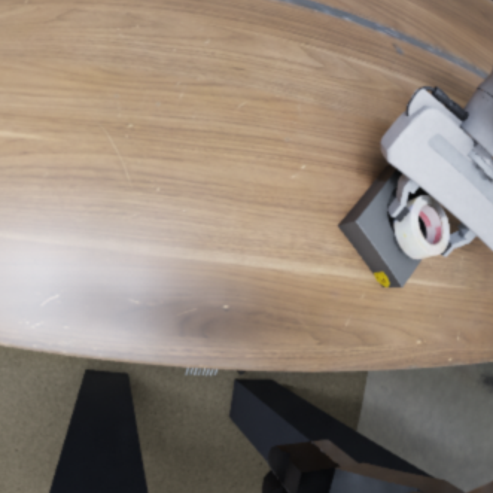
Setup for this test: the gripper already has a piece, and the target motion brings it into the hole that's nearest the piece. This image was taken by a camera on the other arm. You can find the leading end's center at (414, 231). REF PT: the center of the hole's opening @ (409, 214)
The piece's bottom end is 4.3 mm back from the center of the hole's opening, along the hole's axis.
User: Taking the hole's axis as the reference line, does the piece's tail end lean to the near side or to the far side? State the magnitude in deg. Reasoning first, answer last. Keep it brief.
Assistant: If it were straight, the piece would be seen about 44° from end-on
It's seen about 48° from end-on
Its tail end leans 48 - 44 = 4° to the far side, so its leading end points to the near side
=> far side, 4°

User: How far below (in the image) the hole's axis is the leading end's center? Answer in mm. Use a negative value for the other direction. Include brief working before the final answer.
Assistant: Leading end at (414, 231), hole at (409, 214)
Gap along the axis ≈ 4.3 mm
Pushed straight in, it lands at (411, 231)
Its miss has a component of 17.1 px toward the bottom of the picture
Scale that way ≈ 0.88 px/mm
Offset = 17.1 / 0.88 = 19.4 mm
=> 19.4

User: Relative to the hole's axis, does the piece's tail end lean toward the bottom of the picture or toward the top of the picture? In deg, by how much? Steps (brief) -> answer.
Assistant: Leading end at (414, 231)
20 mm back along its center line: (426, 226)
If it were straight, that would be at (425, 229)
The difference has a component of 2.0 px toward the top of the picture
At about 0.92 px/mm, that's 2.0 / 0.92 = 2.2 mm
Its tail end leans asin(2.2 / 20) = 6° that way, so its leading end points toward the bottom of the picture
=> up, 6°
